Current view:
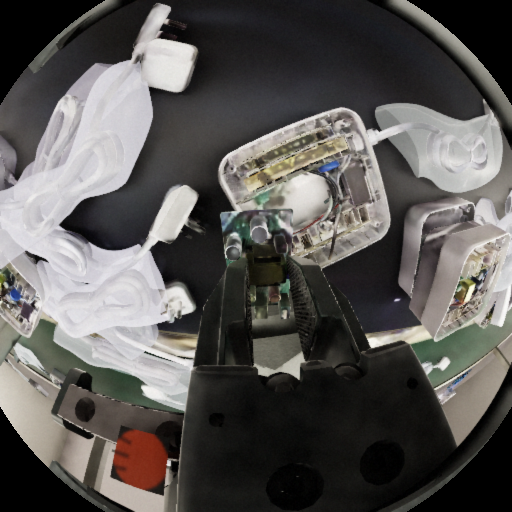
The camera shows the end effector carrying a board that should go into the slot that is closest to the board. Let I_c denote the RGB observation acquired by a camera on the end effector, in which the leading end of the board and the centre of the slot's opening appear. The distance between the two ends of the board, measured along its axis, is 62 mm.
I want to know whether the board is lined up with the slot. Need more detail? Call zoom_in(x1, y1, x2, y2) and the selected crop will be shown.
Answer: zoom_in(160, 180, 360, 380)
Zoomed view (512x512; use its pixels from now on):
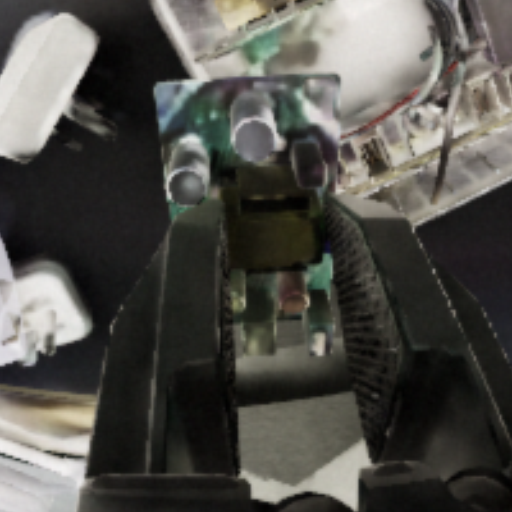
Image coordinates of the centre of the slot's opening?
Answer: [281, 375]
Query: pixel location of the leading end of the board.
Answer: [259, 339]
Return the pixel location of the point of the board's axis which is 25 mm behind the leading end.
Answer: [256, 257]
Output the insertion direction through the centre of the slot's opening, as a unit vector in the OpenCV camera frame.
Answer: [0.19, 0.87, 0.45]
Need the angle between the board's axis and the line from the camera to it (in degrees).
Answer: 44
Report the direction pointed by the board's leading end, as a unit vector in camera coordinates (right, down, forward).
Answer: [0.04, 0.86, 0.51]
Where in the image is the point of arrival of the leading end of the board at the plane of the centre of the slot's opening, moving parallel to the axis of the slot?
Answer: [265, 366]
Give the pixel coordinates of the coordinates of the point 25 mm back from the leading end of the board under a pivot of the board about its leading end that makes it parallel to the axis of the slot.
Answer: [238, 255]
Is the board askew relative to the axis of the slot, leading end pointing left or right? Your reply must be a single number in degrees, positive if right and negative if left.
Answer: -8
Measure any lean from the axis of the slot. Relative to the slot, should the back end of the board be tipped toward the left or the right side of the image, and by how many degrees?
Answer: Toward the left side, 8 degrees
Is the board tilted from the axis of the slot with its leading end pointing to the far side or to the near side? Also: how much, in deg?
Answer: 4° to the far side
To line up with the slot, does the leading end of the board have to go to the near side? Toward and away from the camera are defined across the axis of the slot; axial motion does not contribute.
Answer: Yes
